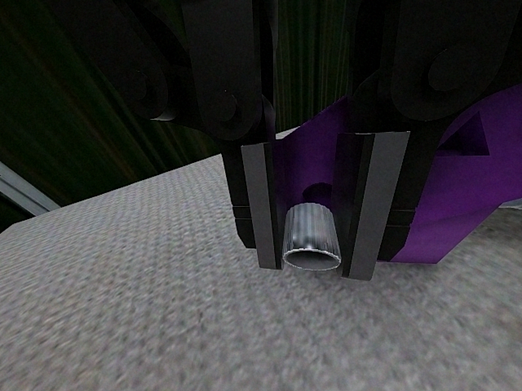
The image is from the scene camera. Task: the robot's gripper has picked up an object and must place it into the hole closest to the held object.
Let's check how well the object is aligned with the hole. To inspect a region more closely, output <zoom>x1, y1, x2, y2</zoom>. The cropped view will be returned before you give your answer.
<zoom>240, 150, 390, 300</zoom>
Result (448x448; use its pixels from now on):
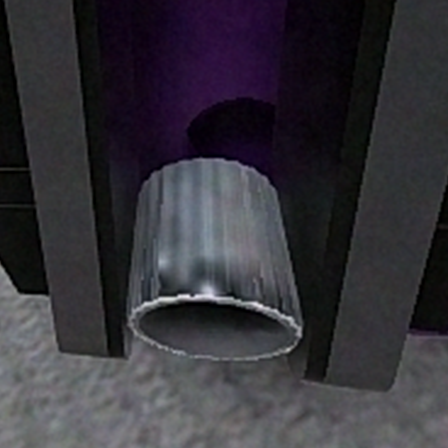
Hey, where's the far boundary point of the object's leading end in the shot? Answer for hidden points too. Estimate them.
[206, 230]
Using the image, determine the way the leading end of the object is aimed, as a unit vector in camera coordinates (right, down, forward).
[0.17, -0.74, 0.65]
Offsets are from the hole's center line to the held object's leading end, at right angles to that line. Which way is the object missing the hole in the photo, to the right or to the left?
It's missing it to the left.
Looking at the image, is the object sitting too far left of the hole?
Yes
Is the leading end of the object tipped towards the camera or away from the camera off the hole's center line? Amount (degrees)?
towards, 21°
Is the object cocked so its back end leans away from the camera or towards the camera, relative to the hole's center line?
away
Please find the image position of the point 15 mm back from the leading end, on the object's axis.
[210, 324]
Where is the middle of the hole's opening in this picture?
[240, 151]
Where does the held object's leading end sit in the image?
[205, 195]
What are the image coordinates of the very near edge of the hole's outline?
[239, 98]
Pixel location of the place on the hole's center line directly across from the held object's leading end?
[246, 218]
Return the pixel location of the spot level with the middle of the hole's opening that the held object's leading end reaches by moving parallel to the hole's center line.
[207, 133]
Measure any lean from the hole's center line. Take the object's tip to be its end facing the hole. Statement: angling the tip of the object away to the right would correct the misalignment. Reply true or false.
true
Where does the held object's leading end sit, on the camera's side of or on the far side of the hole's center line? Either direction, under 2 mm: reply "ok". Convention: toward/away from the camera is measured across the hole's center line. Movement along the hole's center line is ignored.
camera's side
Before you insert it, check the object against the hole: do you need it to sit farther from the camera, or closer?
Farther
